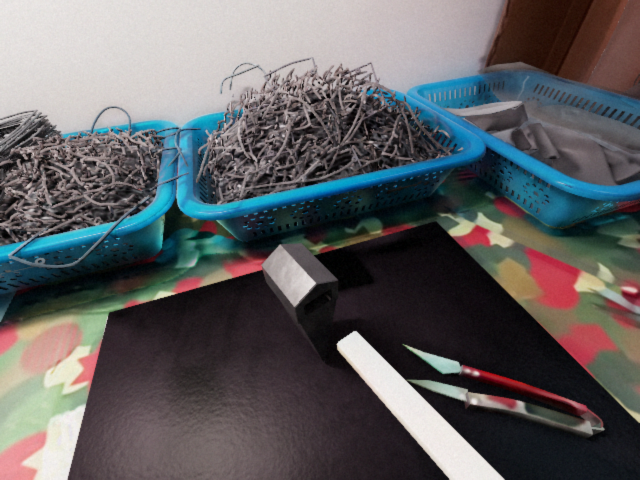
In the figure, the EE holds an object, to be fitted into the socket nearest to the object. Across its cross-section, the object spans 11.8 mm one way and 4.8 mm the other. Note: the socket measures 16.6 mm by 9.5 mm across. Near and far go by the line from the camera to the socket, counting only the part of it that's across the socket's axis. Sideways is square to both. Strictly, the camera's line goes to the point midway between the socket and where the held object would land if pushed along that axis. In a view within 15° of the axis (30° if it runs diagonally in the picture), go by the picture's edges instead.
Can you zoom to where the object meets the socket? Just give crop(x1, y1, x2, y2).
crop(240, 250, 440, 450)
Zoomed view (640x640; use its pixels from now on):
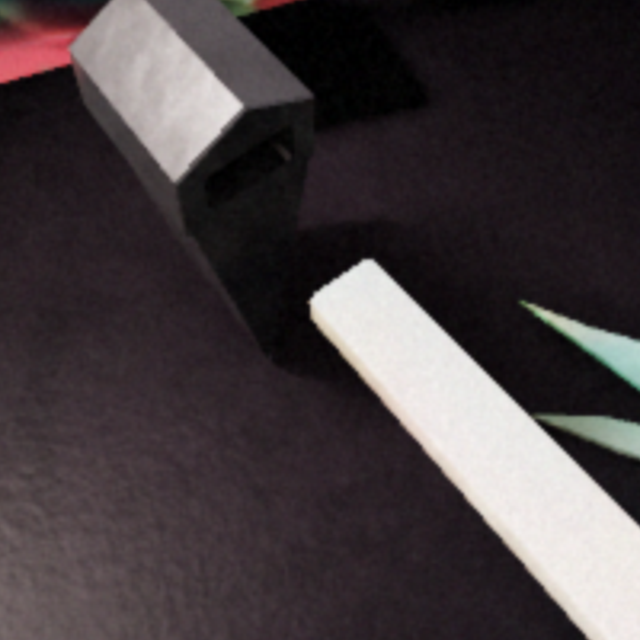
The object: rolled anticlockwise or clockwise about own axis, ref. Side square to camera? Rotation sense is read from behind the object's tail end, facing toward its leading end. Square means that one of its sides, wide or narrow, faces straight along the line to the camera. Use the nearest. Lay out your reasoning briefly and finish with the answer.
Across its leading end, its midline runs from [306, 307] to [370, 262]
Square to the camera, that would run from [309, 314] to [367, 255]
So it's rolled about 22° clockwise
Final answer: clockwise
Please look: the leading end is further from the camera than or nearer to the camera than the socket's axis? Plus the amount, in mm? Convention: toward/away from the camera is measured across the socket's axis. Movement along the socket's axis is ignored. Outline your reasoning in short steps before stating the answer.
Leading end at [339, 284], socket at [251, 167]
Gap along the axis ≈ 21.1 mm
Pushed straight in, it lands at [252, 184]
Its miss has a component of 13.9 px further from the camera
Scale that way ≈ 3.04 px/mm
Offset = 13.9 / 3.04 = 4.6 mm
Final answer: further, 4.6 mm
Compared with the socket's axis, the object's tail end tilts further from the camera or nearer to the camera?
nearer
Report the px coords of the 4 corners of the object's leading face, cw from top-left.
[304, 297], [370, 252], [371, 272], [307, 317]
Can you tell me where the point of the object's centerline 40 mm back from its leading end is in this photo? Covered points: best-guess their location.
[559, 521]
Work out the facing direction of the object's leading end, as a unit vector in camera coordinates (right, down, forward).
[-0.56, -0.43, 0.71]
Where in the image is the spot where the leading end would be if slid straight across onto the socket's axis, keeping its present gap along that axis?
[339, 268]
